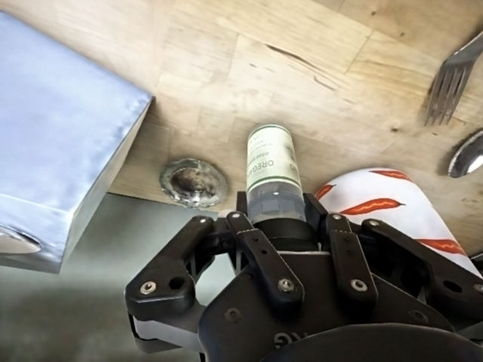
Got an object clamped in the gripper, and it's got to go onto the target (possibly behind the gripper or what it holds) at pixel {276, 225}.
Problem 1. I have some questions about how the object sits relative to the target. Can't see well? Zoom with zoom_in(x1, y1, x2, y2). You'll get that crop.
zoom_in(210, 160, 330, 280)
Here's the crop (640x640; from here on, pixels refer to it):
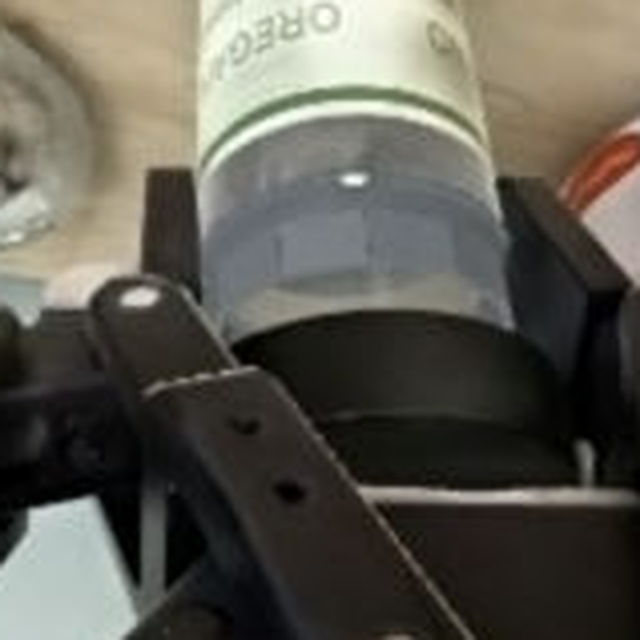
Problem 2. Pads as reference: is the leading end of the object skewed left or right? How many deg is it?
0°
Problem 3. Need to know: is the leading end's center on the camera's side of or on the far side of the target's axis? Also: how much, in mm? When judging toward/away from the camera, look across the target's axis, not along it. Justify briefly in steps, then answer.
Leading end at [366, 407], target at [357, 350]
Gap along the axis ≈ 10.6 mm
Pushed straight on, it lands at [358, 337]
Its miss has a component of 12.7 px towards the camera
Scale that way ≈ 3.65 px/mm
Offset = 12.7 / 3.65 = 3.5 mm
=> camera's side, 3.5 mm
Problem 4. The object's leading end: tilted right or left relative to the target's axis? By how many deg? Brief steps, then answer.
Leading end at [366, 407]
10 mm back along its center line: [375, 480]
If it were straight, that would be at [374, 479]
The difference has a component of 1.2 px right
At about 7.94 px/mm, that's 1.2 / 7.94 = 0.2 mm
Its tail end leans asin(0.2 / 10) = 1° that way, so its leading end points left
=> left, 1°
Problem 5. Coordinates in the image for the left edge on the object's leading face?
[179, 423]
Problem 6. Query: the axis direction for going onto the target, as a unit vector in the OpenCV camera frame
[0.02, -0.74, 0.67]
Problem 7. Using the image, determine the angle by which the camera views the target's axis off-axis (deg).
60°
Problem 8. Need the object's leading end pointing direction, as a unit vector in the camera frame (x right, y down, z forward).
[0.00, -0.75, 0.66]
